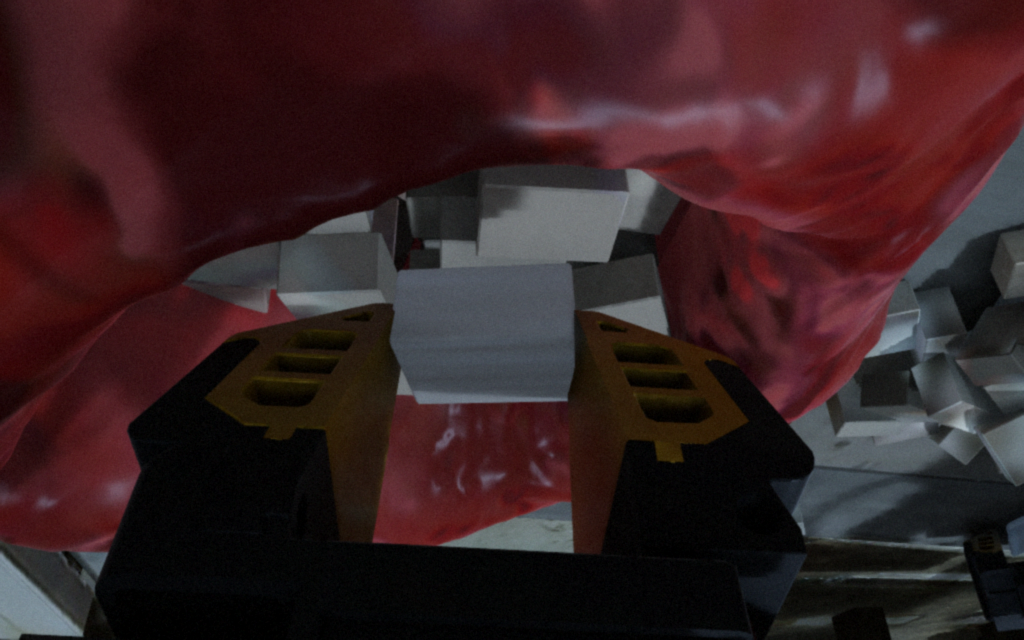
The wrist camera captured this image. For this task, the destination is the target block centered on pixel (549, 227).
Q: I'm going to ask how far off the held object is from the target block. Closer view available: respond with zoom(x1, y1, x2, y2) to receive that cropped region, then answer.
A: zoom(340, 50, 760, 470)
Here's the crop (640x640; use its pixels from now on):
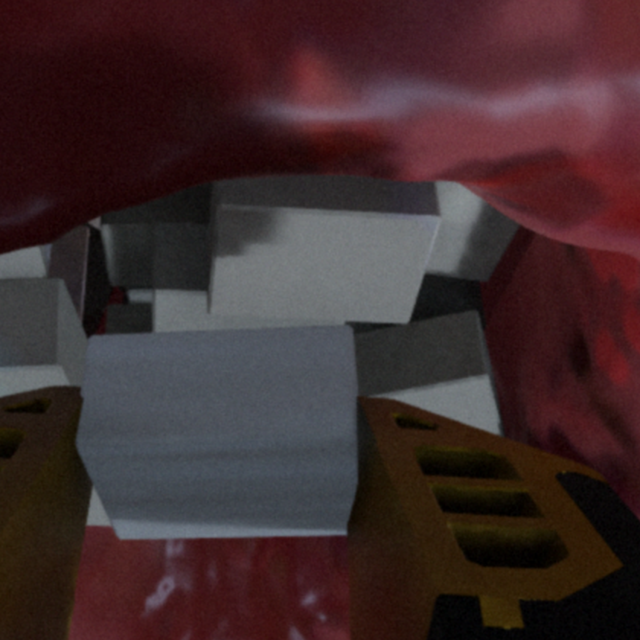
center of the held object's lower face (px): (232, 384)

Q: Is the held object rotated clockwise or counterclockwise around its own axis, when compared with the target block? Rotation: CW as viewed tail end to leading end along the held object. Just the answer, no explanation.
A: counterclockwise

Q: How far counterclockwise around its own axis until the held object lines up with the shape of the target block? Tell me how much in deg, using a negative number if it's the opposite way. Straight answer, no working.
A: -12
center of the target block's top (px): (319, 270)

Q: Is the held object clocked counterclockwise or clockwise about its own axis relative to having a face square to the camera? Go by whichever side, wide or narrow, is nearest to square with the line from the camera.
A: counterclockwise
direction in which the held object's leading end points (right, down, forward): [0.04, -0.84, 0.55]
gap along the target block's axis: 32.0 mm
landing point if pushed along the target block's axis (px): (230, 219)

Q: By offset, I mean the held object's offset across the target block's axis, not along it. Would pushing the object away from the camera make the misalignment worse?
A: No

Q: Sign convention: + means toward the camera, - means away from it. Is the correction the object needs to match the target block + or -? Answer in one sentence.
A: The correction is -.
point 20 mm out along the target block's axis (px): (325, 367)

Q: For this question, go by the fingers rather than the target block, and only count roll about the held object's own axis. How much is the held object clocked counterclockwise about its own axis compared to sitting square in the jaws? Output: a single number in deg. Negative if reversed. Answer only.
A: 9
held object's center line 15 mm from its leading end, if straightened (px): (232, 475)

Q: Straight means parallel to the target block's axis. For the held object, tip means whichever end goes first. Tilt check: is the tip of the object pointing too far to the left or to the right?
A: right

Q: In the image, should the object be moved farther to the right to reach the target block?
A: Yes

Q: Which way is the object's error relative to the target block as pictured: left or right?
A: Left
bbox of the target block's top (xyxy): [205, 205, 444, 326]

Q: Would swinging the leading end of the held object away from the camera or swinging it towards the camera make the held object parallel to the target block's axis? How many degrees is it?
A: away, 1°
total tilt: 4°
